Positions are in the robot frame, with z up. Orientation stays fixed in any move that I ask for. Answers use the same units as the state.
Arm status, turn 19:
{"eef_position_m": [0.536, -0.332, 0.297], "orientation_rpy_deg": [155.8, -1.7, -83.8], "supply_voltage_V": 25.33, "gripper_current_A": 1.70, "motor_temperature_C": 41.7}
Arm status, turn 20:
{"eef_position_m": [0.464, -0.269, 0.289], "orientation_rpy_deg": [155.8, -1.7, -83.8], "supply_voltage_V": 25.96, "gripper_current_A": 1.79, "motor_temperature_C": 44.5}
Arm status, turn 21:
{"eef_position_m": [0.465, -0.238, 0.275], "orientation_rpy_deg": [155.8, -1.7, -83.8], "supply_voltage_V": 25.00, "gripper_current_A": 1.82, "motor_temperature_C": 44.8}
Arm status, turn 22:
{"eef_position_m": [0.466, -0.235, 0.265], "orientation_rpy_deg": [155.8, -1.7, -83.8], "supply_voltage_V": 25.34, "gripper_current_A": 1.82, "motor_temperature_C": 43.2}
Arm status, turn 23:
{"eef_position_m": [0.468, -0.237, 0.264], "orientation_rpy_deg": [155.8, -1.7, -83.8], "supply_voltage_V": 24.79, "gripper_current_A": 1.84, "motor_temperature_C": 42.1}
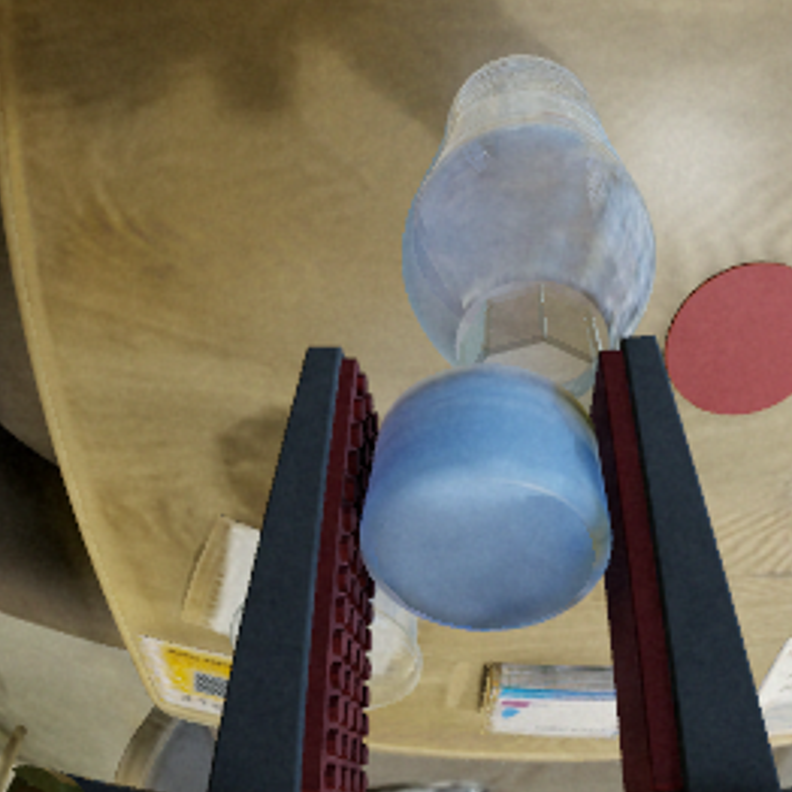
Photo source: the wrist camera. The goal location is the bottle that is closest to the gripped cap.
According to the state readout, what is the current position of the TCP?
[0.468, -0.237, 0.264]
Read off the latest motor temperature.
42.1 C
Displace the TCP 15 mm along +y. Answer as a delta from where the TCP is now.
[0.000, 0.015, 0.000]
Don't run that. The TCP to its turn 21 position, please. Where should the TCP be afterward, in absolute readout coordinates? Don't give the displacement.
[0.465, -0.238, 0.275]
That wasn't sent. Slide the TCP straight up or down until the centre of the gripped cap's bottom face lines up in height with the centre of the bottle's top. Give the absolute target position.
[0.468, -0.237, 0.250]
